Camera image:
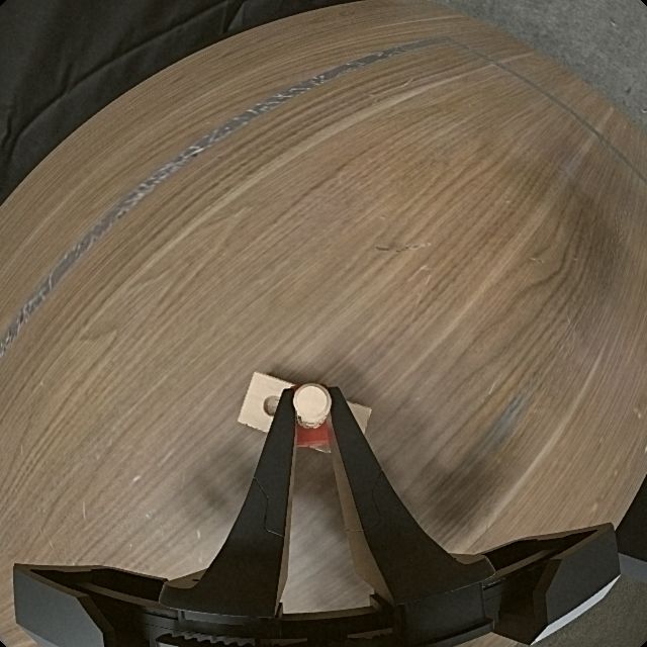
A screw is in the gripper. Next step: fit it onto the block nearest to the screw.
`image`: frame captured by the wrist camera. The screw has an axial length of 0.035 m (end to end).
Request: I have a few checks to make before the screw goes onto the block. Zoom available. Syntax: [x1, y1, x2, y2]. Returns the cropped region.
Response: [200, 330, 480, 610]
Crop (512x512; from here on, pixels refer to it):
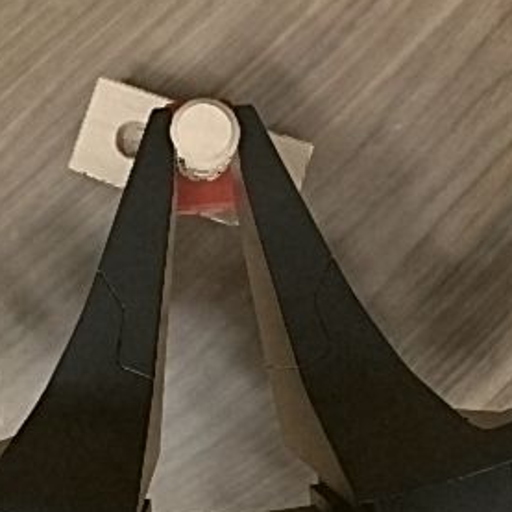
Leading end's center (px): [200, 163]
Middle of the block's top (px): [188, 158]
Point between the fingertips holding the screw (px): [195, 116]
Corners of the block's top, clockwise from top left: [98, 74], [315, 143], [283, 242], [66, 167]
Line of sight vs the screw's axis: 10 degrees
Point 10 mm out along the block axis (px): [183, 158]
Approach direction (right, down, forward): [0.04, 0.29, 0.96]
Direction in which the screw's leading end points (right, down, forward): [-0.07, 0.46, 0.88]
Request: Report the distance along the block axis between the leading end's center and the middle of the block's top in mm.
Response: Unclear when looking along the axis: roughly 6 to 22 mm. A look from the side would help.
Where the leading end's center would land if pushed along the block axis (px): [204, 162]
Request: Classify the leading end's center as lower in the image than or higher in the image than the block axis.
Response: Lower
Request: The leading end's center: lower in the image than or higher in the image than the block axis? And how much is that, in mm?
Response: 1 mm lower
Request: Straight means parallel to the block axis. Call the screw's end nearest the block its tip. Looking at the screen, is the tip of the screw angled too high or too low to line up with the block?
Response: Too low
